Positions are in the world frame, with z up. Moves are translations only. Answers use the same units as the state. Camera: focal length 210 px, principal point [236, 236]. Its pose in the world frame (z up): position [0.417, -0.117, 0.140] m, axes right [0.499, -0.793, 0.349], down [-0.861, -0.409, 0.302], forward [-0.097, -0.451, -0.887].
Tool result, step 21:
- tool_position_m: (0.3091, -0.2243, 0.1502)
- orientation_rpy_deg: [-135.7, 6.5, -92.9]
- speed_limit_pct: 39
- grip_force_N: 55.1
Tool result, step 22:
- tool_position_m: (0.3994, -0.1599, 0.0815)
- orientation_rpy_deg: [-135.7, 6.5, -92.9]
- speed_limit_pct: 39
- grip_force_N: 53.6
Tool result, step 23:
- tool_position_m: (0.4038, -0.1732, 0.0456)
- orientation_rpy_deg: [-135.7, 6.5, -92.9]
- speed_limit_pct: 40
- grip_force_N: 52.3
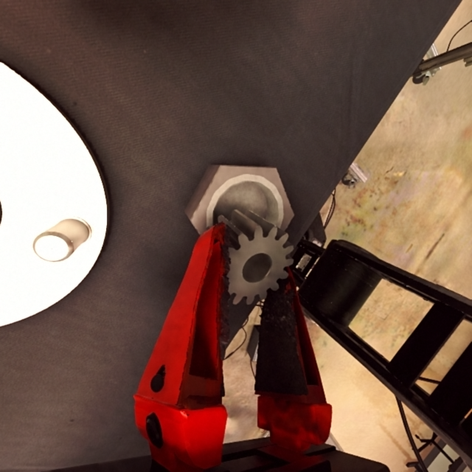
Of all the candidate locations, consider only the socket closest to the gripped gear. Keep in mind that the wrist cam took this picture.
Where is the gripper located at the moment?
(0.4038, -0.1732, 0.0456)

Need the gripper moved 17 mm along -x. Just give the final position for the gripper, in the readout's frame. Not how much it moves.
(0.3868, -0.1732, 0.0456)

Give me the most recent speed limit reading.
40%

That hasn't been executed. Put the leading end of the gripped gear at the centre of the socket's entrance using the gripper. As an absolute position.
(0.4206, -0.1759, 0.0357)

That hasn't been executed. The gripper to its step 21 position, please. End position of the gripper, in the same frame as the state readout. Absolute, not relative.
(0.3091, -0.2243, 0.1502)
